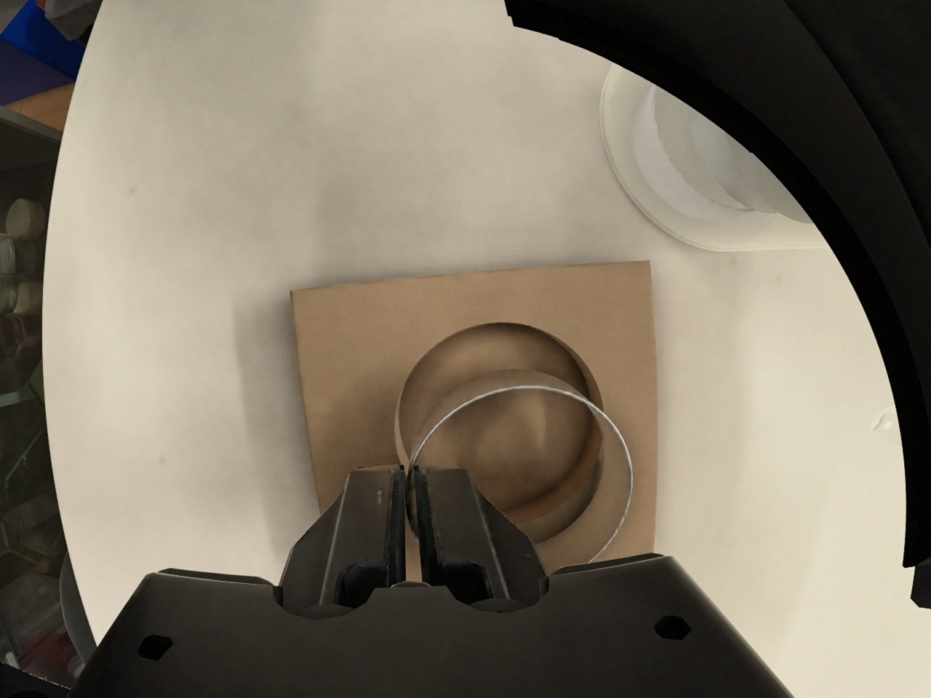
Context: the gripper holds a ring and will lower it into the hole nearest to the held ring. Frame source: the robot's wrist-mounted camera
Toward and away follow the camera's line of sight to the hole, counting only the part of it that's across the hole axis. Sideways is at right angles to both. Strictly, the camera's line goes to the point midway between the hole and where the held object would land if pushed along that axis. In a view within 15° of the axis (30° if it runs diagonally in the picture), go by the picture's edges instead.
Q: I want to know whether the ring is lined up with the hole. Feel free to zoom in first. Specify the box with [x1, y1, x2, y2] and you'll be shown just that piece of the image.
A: [350, 230, 760, 640]
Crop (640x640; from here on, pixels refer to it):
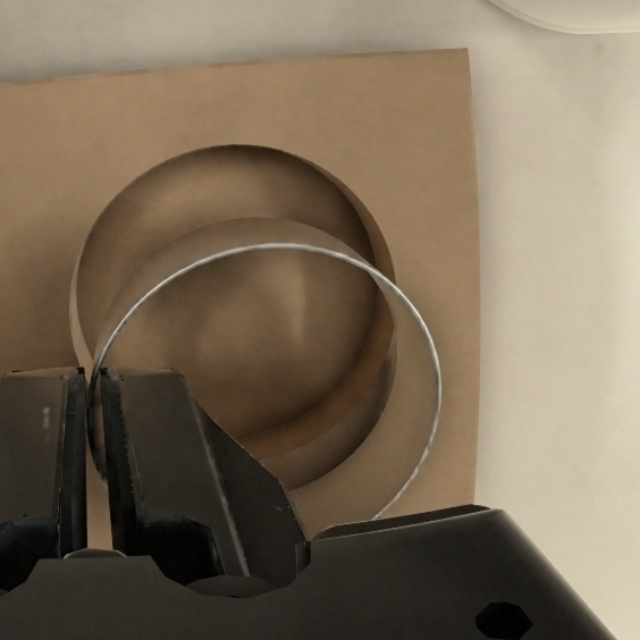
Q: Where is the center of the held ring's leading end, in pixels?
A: (251, 370)
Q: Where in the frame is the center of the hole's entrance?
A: (236, 312)
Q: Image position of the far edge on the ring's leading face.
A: (300, 490)
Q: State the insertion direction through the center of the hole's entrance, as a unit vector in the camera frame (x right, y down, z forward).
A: [-0.03, -0.08, 1.00]
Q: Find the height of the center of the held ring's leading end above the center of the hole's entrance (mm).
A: 1.6 mm
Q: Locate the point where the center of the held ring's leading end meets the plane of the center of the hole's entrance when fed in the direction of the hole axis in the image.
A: (250, 367)
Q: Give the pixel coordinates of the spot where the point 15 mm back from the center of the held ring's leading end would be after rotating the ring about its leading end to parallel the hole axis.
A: (265, 407)
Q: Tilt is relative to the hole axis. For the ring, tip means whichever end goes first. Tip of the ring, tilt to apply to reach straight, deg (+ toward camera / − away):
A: -3°
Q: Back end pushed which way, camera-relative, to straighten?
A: Toward the camera.
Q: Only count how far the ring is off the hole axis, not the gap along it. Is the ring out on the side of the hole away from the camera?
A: Yes
